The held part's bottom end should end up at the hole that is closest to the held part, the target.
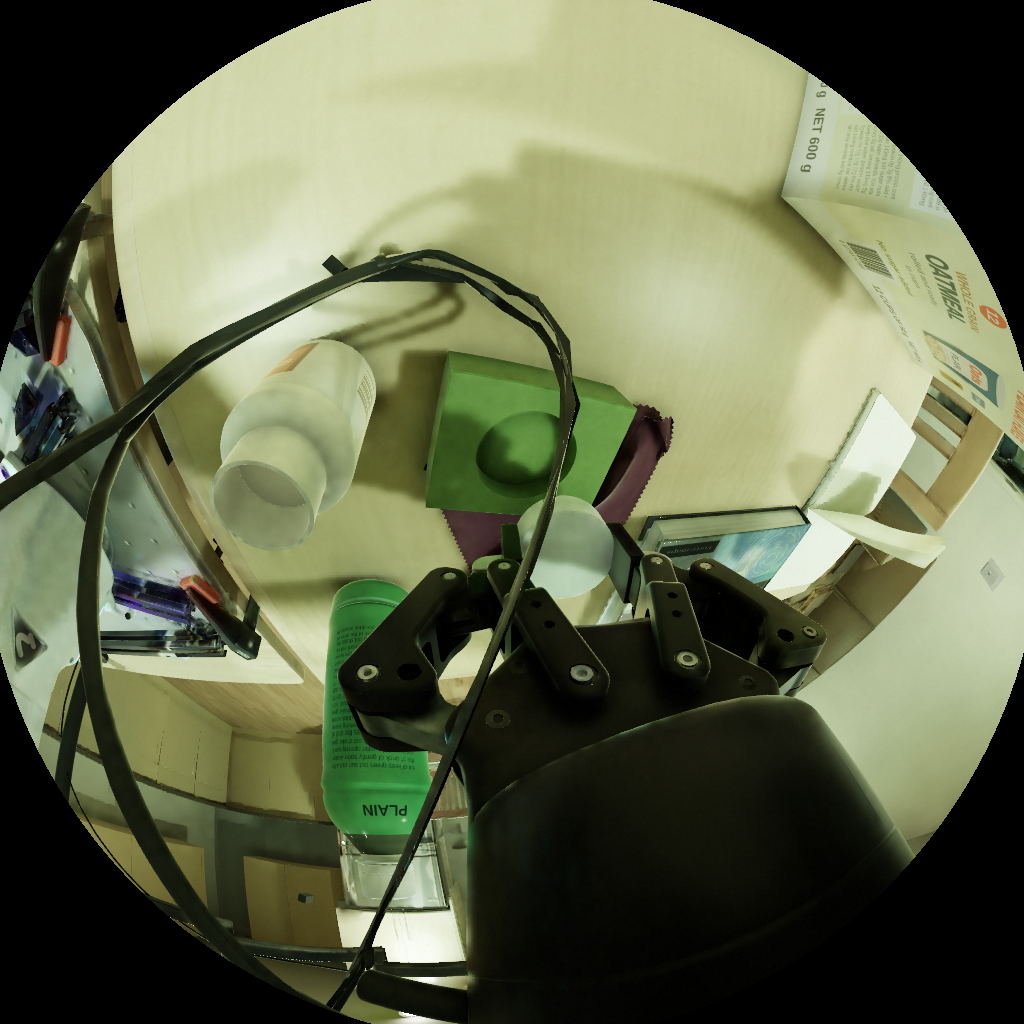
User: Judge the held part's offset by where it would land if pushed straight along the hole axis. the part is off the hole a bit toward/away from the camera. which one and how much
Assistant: away, 33.6 mm
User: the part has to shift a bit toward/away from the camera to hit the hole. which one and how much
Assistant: toward, 33.6 mm
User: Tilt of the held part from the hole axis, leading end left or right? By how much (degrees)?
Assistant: 1 degree right
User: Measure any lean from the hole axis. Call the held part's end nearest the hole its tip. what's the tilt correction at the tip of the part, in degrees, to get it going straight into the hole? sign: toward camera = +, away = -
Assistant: +22°
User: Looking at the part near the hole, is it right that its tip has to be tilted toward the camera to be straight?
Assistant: Yes
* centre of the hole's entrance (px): x=527, y=457
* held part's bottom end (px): x=559, y=539
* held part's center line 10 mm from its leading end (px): x=563, y=548
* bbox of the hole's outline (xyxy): [475, 411, 576, 498]
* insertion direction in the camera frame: [-0.19, -0.66, 0.73]
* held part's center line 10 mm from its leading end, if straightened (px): x=566, y=554
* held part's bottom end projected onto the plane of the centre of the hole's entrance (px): x=546, y=506
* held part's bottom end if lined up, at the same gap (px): x=540, y=489
